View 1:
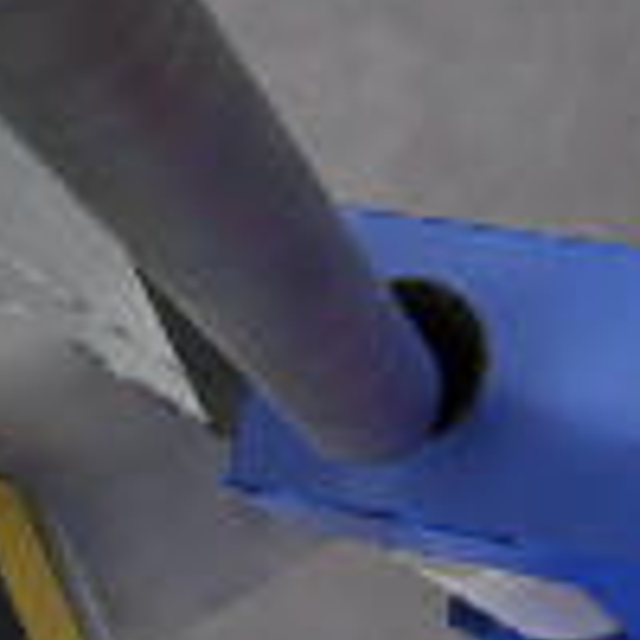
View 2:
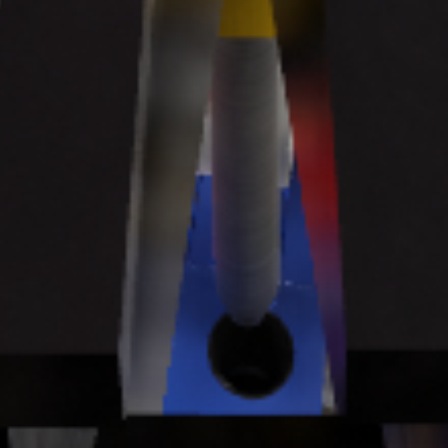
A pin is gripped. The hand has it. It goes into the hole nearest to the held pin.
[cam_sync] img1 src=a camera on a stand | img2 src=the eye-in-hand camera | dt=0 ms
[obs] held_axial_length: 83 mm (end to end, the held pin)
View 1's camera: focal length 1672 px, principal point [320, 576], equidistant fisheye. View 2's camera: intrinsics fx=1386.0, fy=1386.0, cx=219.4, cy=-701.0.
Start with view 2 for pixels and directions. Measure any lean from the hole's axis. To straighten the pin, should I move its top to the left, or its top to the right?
Top to the right
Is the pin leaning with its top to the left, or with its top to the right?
Top to the left
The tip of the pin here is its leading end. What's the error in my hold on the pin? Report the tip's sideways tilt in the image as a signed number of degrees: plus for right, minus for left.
3°
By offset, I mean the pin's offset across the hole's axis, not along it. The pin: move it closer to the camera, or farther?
Closer
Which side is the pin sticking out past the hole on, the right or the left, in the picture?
left
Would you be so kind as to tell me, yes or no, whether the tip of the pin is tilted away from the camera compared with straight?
Yes
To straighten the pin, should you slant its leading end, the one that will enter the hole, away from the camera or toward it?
toward
